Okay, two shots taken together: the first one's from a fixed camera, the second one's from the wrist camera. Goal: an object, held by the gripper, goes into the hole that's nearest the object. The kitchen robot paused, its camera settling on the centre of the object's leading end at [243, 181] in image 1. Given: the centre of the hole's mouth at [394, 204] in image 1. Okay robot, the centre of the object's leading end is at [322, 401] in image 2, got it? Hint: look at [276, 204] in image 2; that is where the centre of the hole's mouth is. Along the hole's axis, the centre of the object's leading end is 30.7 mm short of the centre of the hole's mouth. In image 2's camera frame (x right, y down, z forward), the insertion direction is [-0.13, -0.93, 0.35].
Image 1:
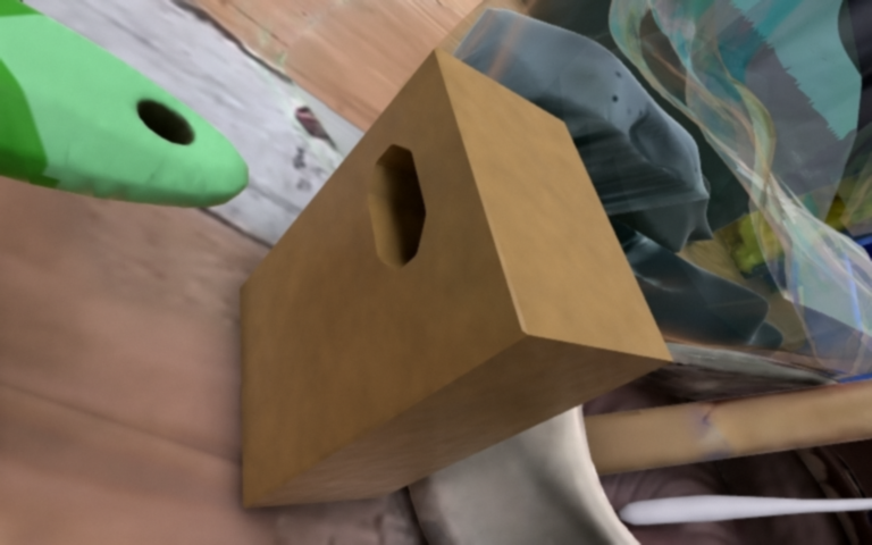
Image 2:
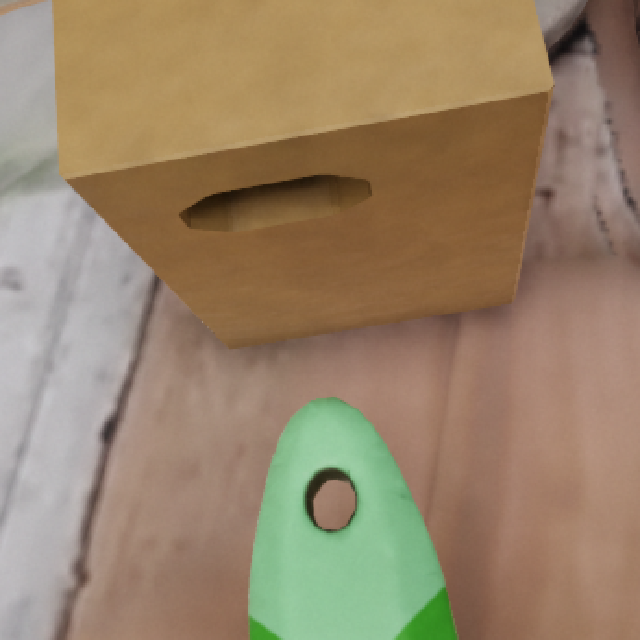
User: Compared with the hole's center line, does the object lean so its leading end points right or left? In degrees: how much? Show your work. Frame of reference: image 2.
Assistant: Leading end at [322, 401]
20 mm back along its center line: [340, 539]
If it were straight, that would be at [341, 541]
The difference has a component of 1.5 px left
At about 7.22 px/mm, that's 1.5 / 7.22 = 0.2 mm
Its back end leans asin(0.2 / 20) = 1° that way, so its leading end points right
Answer: 1° right

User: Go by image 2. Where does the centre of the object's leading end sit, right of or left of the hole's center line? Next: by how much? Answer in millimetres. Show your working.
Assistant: Leading end at [322, 401], hole at [276, 204]
Gap along the axis ≈ 30.7 mm
Pushed straight in, it lands at [297, 210]
Its miss has a component of 19.9 px right
Scale that way ≈ 6.4 px/mm
Offset = 19.9 / 6.4 = 3.1 mm
Answer: 3.1 mm right

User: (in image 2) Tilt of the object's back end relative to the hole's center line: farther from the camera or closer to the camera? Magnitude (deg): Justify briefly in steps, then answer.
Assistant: If it were straight, the object would be seen about 79° from end-on
It's seen about 70° from end-on
Its back end leans 79 - 70 = 9° closer to the camera, so its leading end points farther from the camera
Answer: 9° closer

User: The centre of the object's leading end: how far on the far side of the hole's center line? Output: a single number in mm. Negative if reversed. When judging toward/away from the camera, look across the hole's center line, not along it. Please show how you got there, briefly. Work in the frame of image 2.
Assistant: Image 2: leading end at [322, 401], hole at [276, 204]
Image 1: leading end at [243, 181], hole at [394, 204]
Let g be the gap along the axis, d the offset away from image 2's camera, and s the offset to the right in image 2
s ≈ 3.1 mm
In image 2 it looks 29.6 mm out along the axis: 0.92 g + 0.39 d = 29.6
In image 1 it looks 4.5 mm across the axis (down is positive): 0.65 d + 0.76 s = 4.5
Solving: g = 30.8 mm, d = 3.3 mm
Answer: +3.3
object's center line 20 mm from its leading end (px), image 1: [121, 130]
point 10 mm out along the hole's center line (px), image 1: [353, 190]
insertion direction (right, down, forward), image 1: [0.76, 0.19, 0.62]
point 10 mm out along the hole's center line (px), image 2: [284, 265]
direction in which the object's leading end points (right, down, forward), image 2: [-0.11, -0.87, 0.49]
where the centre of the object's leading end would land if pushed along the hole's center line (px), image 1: [386, 224]

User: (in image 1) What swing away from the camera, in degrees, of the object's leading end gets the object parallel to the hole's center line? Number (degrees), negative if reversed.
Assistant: -6

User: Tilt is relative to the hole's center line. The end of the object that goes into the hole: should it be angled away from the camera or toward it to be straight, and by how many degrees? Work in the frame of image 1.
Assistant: Toward the camera, 6°

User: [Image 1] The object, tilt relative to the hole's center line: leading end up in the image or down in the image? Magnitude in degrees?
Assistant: 6° down

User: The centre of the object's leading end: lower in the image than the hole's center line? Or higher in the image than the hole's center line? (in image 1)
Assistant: lower
